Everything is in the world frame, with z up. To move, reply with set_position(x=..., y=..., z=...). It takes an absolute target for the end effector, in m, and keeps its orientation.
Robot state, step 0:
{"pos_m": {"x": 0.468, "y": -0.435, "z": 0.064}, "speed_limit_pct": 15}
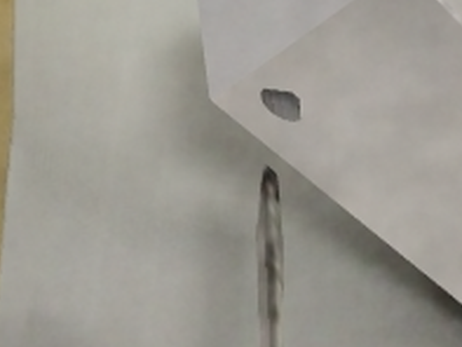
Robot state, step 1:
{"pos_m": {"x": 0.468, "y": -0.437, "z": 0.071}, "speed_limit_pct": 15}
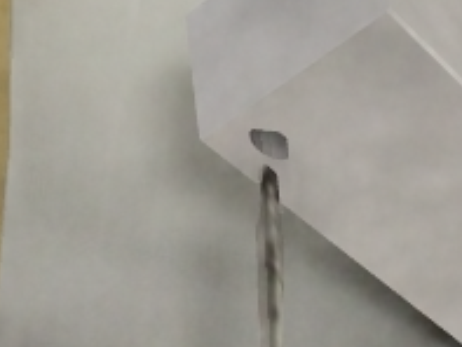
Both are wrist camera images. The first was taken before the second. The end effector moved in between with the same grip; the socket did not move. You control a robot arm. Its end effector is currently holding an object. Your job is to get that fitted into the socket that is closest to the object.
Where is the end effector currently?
{"x": 0.468, "y": -0.437, "z": 0.071}
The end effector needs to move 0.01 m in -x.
set_position(x=0.458, y=-0.437, z=0.071)
